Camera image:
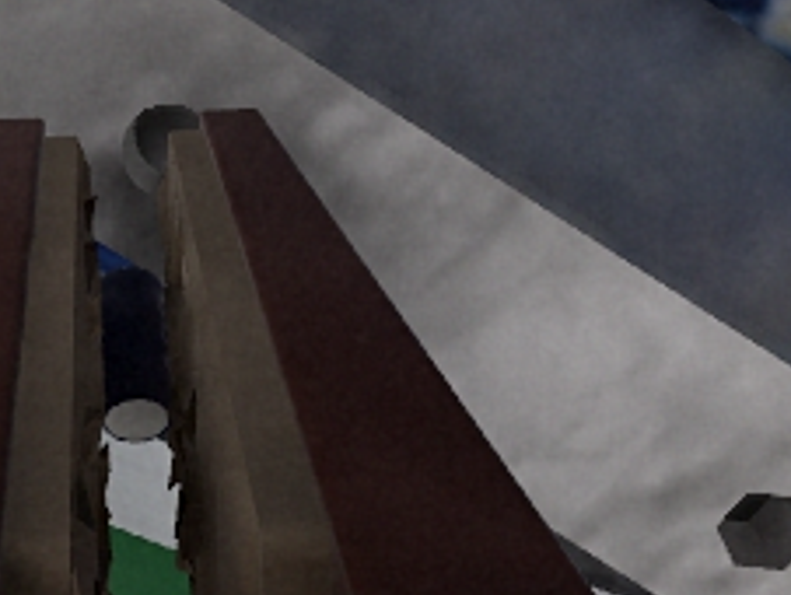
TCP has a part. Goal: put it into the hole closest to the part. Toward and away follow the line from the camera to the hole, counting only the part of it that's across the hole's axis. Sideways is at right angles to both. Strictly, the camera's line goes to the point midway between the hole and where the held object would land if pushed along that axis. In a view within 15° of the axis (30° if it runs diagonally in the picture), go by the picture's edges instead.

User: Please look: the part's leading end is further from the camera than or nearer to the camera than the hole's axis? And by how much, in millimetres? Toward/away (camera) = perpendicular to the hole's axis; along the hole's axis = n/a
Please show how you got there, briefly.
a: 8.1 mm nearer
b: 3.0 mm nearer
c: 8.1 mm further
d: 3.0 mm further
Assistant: Leading end at x=128, y=288, hole at x=169, y=151
Gap along the axis ≈ 5.9 mm
Pushed straight in, it lands at x=140, y=261
Its miss has a component of 112.0 px further from the camera
Scale that way ≈ 13.84 px/mm
Offset = 112.0 / 13.84 = 8.1 mm
=> c
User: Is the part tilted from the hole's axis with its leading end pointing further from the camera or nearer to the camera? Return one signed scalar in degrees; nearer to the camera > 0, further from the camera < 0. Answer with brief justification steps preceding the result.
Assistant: Leading end at x=128, y=288
10 mm back along its center line: x=136, y=408
If it were straight, that would be at x=104, y=344
The difference has a component of 52.6 px further from the camera
At about 15.82 px/mm, that's 52.6 / 15.82 = 3.3 mm
Its rear end leans asin(3.3 / 10) = 19° that way, so its leading end points nearer to the camera
=> +19
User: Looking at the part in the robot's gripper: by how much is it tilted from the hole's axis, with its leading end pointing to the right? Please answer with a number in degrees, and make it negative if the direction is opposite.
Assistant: -19
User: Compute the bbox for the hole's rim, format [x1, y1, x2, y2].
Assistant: [121, 104, 217, 198]
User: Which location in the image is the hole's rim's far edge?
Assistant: x=149, y=194
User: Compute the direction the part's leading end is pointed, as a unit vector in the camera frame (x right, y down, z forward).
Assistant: [-0.04, -0.65, 0.75]
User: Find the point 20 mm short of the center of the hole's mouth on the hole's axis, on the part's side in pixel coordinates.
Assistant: x=128, y=230
